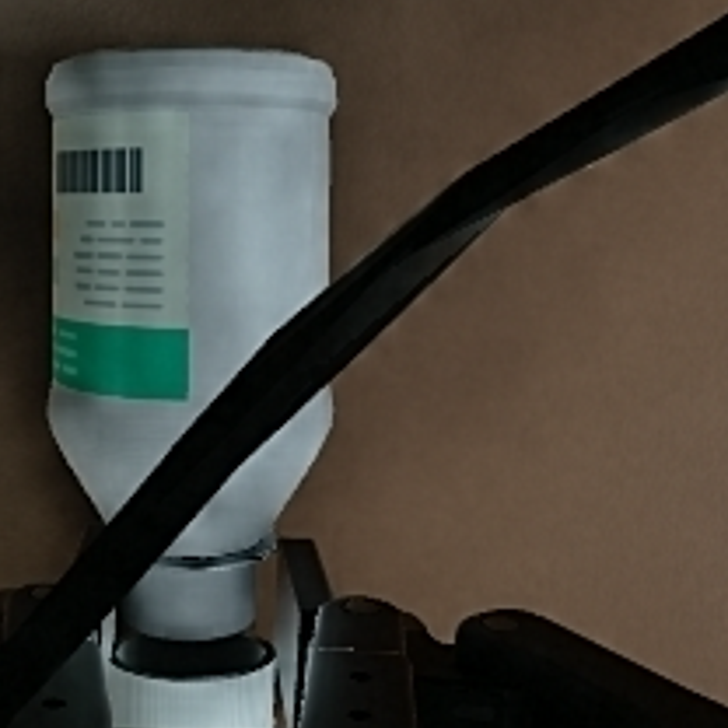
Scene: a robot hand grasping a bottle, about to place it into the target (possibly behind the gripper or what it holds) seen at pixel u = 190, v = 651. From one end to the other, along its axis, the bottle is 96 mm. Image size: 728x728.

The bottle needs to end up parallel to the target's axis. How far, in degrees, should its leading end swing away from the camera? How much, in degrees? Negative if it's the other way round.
-5
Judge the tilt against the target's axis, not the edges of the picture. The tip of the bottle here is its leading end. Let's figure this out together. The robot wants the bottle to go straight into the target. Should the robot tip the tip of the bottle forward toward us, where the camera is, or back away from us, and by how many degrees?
Forward toward us, 5 degrees.
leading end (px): (188, 616)
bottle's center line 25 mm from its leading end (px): (189, 482)
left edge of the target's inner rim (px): (116, 651)
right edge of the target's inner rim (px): (264, 651)
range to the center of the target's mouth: 19.0 cm
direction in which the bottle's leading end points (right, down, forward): [0.00, 1.00, 0.04]
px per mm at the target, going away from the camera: 1.9
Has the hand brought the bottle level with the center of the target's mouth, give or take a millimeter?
no
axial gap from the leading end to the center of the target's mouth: 6 mm
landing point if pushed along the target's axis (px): (188, 646)
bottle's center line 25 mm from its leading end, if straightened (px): (189, 479)
